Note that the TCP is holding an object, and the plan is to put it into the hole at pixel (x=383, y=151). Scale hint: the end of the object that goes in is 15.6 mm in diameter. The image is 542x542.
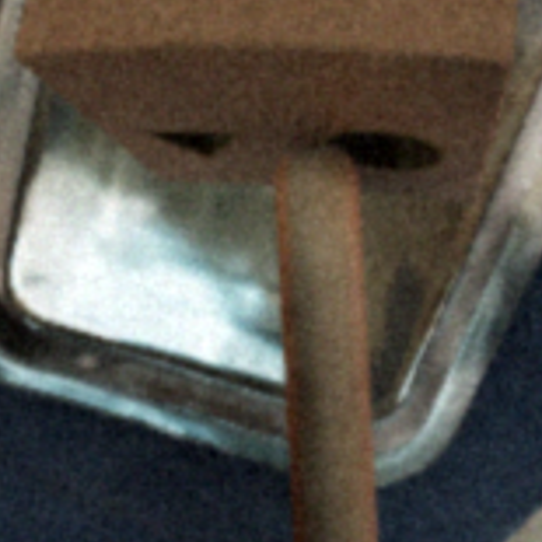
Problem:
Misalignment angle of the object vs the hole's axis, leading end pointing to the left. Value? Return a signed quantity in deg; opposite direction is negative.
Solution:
10
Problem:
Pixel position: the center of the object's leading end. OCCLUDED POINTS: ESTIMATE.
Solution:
(314, 150)
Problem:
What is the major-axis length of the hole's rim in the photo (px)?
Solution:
113 px
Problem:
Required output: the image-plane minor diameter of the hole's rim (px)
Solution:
35 px
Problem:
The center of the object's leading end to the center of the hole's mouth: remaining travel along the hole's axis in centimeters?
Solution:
0.16 cm
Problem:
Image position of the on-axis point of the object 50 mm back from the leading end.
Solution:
(328, 408)
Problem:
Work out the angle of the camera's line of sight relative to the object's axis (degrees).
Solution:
70°
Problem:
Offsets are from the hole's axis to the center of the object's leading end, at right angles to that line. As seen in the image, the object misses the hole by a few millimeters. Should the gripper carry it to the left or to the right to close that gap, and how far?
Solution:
To the right, 12.9 mm
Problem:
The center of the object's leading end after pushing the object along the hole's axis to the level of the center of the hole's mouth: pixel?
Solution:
(315, 142)
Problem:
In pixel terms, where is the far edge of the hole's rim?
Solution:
(379, 167)
